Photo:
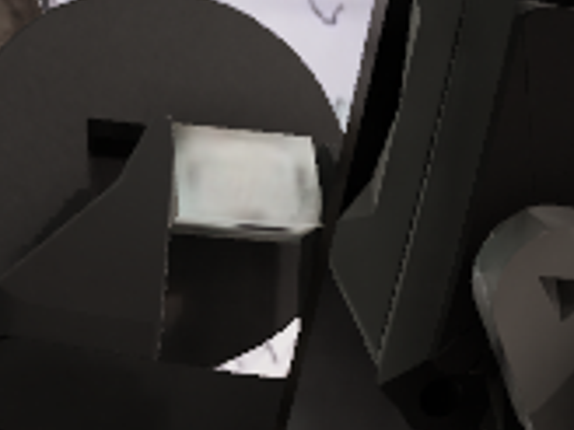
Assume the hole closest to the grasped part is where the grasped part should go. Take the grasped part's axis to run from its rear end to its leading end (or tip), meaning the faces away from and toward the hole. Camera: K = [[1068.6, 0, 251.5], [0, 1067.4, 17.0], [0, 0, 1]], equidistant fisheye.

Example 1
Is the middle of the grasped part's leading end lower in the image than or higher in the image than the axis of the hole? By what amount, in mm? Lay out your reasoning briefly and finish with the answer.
Leading end at [229, 196], hole at [158, 168]
Gap along the axis ≈ 7.3 mm
Pushed straight in, it lands at [221, 206]
Its miss has a component of 32.8 px toward the bottom of the picture
Scale that way ≈ 5.07 px/mm
Offset = 32.8 / 5.07 = 6.5 mm
Answer: 6.5 mm lower
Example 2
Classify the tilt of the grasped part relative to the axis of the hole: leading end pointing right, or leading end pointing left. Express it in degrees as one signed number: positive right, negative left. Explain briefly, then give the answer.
Leading end at [229, 196]
10 mm back along its center line: [240, 184]
If it were straight, that would be at [241, 182]
The difference has a component of 1.4 px left
At about 5.61 px/mm, that's 1.4 / 5.61 = 0.2 mm
Its rear end leans asin(0.2 / 10) = 1° that way, so its leading end points right
Answer: 1
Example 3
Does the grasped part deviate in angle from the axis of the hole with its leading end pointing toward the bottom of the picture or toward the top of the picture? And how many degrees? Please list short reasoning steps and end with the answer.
Leading end at [229, 196]
10 mm back along its center line: [240, 184]
If it were straight, that would be at [241, 182]
The difference has a component of 2.3 px toward the bottom of the picture
At about 5.5 px/mm, that's 2.3 / 5.5 = 0.4 mm
Its rear end leans asin(0.4 / 10) = 2° that way, so its leading end points toward the top of the picture
Answer: 2° up
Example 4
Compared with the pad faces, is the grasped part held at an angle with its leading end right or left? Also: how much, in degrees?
0°
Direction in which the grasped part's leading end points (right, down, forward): [-0.20, 0.37, 0.91]
